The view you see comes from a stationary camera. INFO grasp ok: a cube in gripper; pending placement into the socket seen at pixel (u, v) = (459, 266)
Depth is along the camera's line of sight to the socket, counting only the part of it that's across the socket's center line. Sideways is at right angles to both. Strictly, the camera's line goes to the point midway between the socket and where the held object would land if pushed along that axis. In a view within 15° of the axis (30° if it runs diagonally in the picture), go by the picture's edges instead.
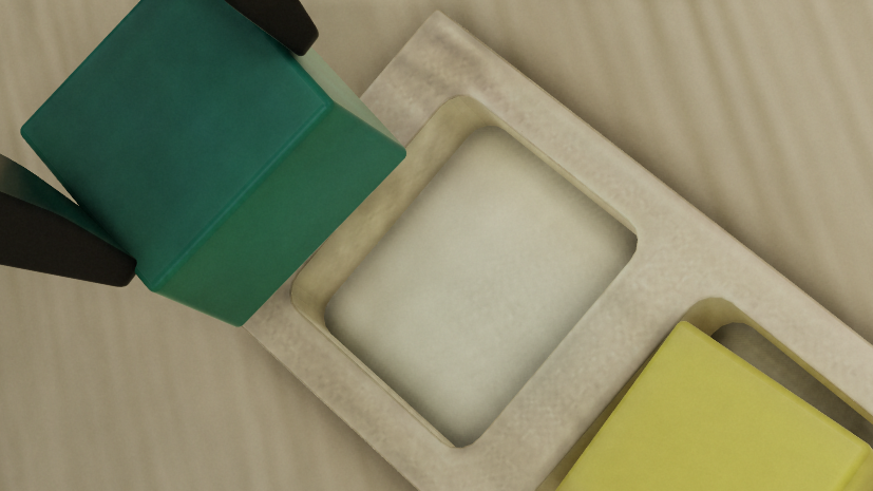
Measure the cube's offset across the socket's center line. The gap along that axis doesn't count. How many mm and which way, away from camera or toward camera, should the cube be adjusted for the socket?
23 mm toward the camera.
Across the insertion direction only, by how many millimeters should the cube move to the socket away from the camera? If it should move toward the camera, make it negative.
-23 mm
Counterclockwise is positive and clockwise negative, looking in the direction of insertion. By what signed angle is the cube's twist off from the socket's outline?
-7°
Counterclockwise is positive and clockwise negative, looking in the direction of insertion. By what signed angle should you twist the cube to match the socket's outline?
+7°
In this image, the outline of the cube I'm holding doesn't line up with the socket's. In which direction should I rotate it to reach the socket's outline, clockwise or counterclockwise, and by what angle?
Counterclockwise, 7°.
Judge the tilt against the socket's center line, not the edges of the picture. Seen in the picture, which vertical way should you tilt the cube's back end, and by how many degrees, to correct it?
Up, 5°
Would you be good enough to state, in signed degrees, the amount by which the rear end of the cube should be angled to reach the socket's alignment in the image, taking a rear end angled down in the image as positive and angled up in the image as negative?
-5°
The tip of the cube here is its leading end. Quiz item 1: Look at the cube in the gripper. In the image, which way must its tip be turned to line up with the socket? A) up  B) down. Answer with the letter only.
B
